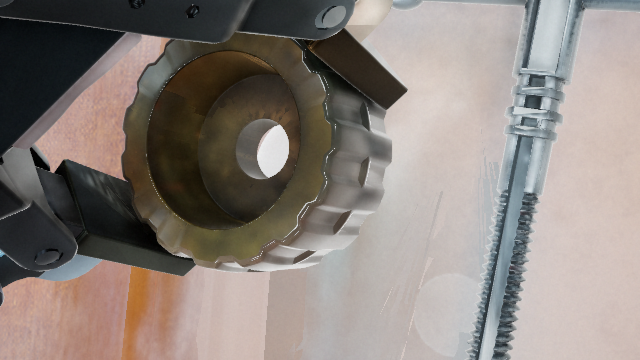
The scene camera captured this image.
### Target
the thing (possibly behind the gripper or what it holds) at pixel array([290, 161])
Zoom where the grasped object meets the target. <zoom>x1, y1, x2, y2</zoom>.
<zoom>90, 0, 420, 330</zoom>
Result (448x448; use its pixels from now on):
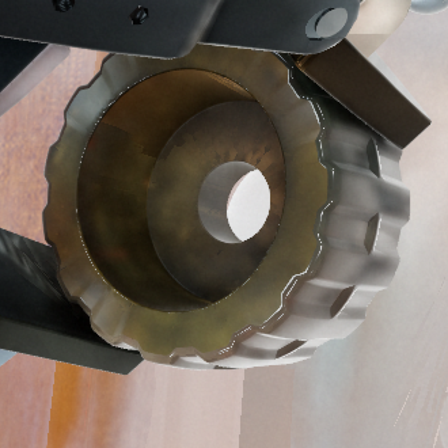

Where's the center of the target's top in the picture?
[272, 219]

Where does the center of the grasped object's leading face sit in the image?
[263, 208]

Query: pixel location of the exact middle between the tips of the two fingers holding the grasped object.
[262, 226]

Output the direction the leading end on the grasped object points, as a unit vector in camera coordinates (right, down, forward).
[0.41, 0.06, 0.91]

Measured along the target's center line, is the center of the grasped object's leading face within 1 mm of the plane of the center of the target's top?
no

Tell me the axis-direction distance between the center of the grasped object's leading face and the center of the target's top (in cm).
0.91 cm

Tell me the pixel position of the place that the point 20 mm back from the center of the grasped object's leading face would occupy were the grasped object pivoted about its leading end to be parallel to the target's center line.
[212, 190]

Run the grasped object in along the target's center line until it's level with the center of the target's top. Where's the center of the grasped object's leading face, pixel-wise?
[282, 215]

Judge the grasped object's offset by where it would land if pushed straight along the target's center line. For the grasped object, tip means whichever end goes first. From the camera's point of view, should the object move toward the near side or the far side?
Toward the far side.

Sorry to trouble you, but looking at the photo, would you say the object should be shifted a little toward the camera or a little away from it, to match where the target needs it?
away

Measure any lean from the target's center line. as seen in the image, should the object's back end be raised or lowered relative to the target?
it should be raised.

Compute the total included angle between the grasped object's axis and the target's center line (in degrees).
4°
